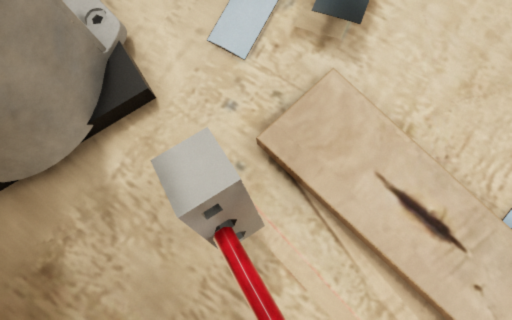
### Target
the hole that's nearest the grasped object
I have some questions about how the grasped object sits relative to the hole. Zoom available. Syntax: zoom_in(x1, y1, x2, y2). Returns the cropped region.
zoom_in(180, 170, 300, 290)
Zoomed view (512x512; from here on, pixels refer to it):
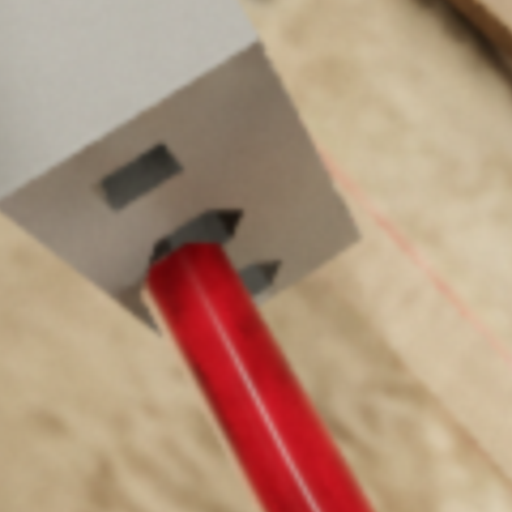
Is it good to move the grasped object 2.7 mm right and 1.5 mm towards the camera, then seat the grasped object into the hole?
Yes. It's already straight, so go ahead.
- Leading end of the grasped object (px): (176, 261)
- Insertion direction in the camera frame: [-0.50, -0.71, 0.49]
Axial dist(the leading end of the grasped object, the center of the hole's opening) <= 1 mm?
Yes
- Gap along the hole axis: 0.4 mm
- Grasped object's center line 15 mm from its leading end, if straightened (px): (243, 385)
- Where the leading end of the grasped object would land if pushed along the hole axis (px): (175, 258)
